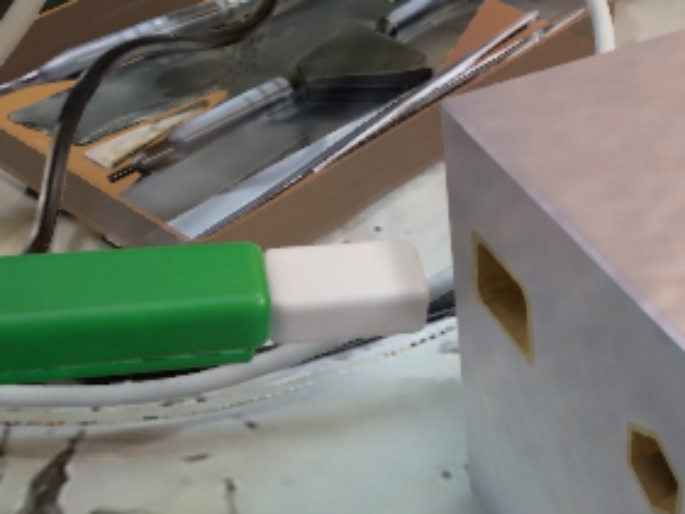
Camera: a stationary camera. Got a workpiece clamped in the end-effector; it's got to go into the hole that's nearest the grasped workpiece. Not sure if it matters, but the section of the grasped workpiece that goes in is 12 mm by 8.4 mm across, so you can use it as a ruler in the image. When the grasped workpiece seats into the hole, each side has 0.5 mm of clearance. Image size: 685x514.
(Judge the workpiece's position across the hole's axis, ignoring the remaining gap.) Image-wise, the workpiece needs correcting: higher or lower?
Lower

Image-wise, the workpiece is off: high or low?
High

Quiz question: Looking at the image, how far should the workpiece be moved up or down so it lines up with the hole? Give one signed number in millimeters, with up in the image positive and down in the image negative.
-4.1 mm

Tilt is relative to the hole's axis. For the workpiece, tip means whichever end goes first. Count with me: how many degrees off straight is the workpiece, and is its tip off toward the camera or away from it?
5 degrees, toward the camera.

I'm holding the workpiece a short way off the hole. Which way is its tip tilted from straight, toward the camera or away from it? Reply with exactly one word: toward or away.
toward

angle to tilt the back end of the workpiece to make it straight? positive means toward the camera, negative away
+5°

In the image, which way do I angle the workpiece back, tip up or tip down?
Tip up

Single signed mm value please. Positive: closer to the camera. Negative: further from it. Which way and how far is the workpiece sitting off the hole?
3.4

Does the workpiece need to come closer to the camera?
No.

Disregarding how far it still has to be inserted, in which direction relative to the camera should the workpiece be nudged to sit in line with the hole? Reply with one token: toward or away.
away
